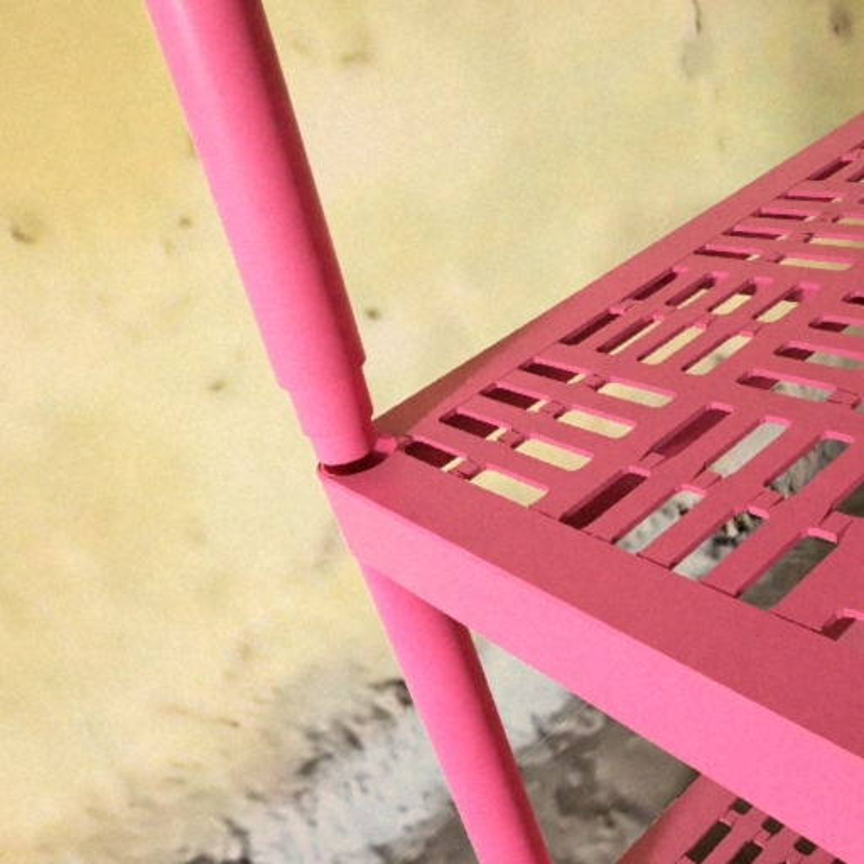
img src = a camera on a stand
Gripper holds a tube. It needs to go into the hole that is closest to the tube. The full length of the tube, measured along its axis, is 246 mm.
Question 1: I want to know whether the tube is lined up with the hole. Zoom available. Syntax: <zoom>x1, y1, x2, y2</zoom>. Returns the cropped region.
<zoom>200, 240, 560, 600</zoom>
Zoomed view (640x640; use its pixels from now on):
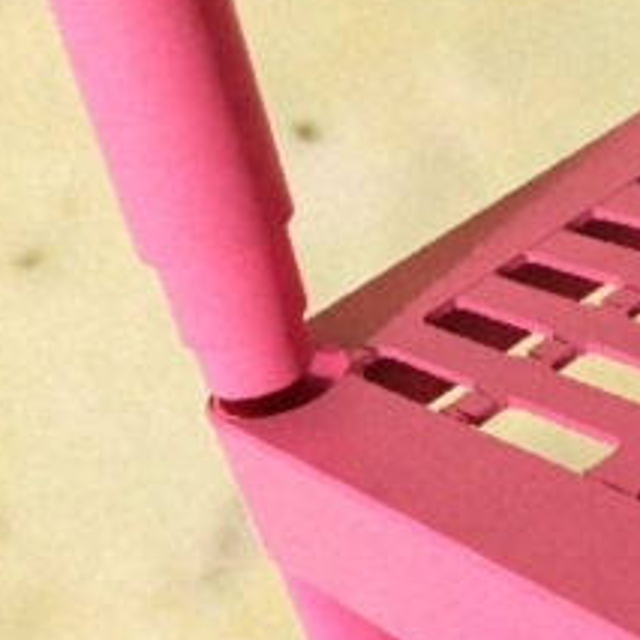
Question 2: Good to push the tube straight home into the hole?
Not yet. Swing the tube's rear end 3 degrees left, pivoting on its bottom. Move the tube 2.8 mm right. Then slide it straight in.
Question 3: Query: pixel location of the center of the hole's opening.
(282, 380)
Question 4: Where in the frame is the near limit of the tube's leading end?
(268, 393)
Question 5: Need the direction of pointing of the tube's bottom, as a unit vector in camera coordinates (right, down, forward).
[0.23, 0.85, 0.47]
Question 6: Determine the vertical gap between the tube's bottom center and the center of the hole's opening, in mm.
3.7 mm
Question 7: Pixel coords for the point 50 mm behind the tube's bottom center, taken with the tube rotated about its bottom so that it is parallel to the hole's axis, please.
(145, 76)
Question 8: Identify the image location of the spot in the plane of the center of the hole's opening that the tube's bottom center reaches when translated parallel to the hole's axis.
(266, 387)
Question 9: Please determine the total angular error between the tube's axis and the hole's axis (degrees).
3 degrees
